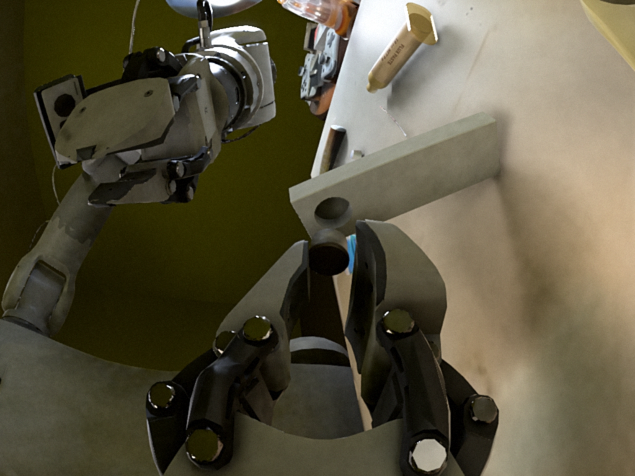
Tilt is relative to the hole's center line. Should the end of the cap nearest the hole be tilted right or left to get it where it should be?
left

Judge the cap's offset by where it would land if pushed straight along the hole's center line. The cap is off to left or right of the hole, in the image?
Left

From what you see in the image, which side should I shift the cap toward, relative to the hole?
The right

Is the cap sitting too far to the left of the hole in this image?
Yes

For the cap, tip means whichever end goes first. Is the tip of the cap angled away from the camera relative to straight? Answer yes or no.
yes

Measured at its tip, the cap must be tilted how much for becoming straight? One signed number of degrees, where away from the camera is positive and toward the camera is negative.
-4°

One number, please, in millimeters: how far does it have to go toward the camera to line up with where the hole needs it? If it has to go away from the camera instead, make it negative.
+7.8 mm

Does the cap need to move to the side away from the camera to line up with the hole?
No

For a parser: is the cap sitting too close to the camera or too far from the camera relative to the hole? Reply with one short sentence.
It is too far from the camera.
